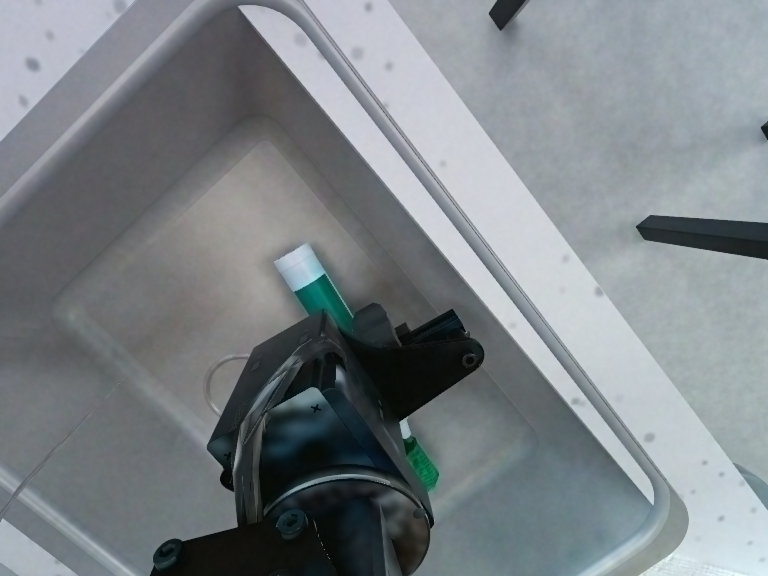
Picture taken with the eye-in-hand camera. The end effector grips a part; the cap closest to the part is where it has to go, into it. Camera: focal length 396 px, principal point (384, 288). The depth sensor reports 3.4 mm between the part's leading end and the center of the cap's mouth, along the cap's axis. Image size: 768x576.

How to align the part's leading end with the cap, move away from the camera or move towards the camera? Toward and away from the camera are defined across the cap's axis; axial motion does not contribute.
Away
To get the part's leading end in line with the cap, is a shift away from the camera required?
Yes
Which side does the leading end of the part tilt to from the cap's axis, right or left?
Left
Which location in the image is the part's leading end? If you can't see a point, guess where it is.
(410, 440)
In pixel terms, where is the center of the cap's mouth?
(402, 447)
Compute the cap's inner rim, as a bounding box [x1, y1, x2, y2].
[391, 437, 414, 458]
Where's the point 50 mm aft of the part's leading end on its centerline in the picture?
(360, 362)
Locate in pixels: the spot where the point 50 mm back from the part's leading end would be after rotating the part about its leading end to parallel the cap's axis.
(357, 364)
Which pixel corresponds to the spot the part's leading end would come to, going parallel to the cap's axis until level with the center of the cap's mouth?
(413, 445)
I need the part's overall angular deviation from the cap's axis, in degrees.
2°
